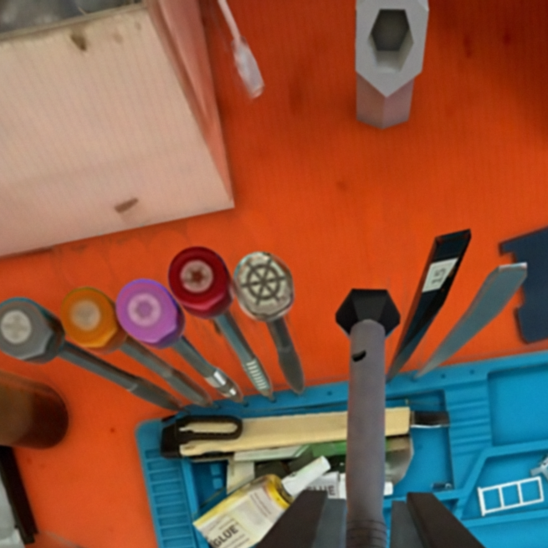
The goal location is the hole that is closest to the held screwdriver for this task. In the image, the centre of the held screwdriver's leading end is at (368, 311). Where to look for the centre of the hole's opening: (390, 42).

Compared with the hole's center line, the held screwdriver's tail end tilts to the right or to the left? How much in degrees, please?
0°
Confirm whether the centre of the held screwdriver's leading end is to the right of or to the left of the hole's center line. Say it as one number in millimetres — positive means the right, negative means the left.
-6.9
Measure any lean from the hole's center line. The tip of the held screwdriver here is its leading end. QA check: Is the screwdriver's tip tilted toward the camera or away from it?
The tip is tilted 5° toward the camera.
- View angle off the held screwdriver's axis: 43°
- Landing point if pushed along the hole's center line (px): (371, 44)
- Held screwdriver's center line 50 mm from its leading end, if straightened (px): (365, 495)
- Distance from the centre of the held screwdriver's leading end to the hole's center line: 6.9 mm
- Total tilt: 5°
